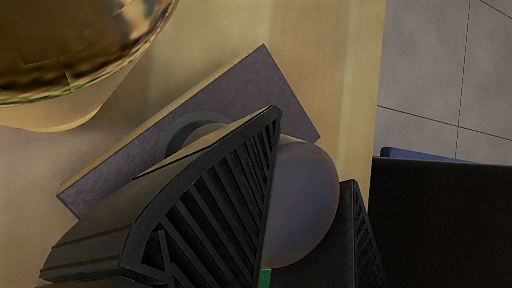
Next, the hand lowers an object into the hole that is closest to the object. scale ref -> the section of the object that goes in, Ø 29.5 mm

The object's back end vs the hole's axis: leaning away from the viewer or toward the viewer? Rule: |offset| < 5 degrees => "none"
Away

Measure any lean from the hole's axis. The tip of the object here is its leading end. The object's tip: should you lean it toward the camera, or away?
away

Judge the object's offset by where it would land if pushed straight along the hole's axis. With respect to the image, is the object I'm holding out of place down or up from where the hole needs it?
up

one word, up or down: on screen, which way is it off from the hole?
up

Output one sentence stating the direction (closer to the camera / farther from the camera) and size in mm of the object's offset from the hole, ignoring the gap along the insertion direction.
The object is 2.5 mm closer to the camera.

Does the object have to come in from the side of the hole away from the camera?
No

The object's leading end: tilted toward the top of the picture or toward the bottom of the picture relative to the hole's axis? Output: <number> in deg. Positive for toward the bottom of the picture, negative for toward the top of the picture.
-12

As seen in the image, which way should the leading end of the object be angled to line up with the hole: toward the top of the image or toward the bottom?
bottom

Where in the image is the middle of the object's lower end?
(213, 160)

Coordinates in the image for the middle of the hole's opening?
(206, 161)

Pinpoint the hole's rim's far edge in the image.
(243, 167)

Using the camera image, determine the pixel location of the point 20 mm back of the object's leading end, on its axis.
(241, 177)

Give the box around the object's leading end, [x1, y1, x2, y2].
[177, 122, 246, 195]

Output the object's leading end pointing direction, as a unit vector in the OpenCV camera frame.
[-0.52, -0.23, 0.82]

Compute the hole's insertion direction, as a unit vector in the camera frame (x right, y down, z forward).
[-0.47, -0.01, 0.88]

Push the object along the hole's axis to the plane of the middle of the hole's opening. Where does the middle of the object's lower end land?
(200, 157)
